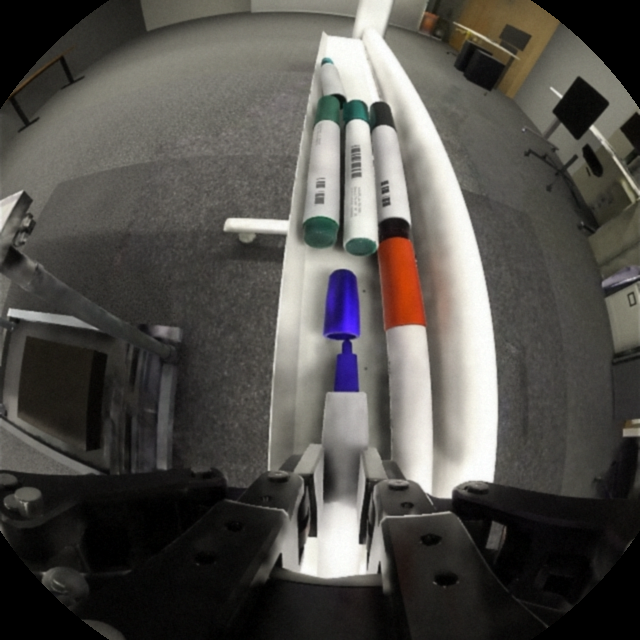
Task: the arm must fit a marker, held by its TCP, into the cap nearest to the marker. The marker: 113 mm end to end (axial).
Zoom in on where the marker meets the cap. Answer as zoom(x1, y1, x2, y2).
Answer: zoom(310, 310, 410, 410)
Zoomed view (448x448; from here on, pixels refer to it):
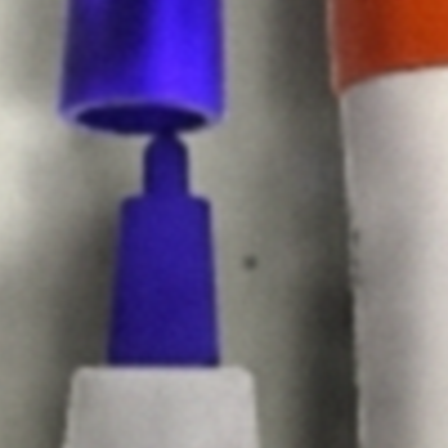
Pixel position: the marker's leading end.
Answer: (166, 126)
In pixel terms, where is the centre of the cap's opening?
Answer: (141, 119)
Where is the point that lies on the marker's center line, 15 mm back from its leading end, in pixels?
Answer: (164, 291)
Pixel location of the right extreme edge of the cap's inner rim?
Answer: (206, 121)
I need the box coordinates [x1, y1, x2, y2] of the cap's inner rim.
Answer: [76, 104, 206, 134]
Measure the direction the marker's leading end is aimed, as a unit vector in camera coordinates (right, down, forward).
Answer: [0.03, -0.95, 0.32]
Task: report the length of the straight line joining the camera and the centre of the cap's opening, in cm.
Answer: 10.7 cm
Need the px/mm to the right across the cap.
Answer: 11.1
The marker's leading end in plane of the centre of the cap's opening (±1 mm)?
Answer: yes
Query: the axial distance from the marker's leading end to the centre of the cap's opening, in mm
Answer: 0
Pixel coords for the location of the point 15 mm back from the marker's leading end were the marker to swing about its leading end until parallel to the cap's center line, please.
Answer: (162, 291)
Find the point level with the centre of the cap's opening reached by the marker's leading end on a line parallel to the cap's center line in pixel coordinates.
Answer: (166, 121)
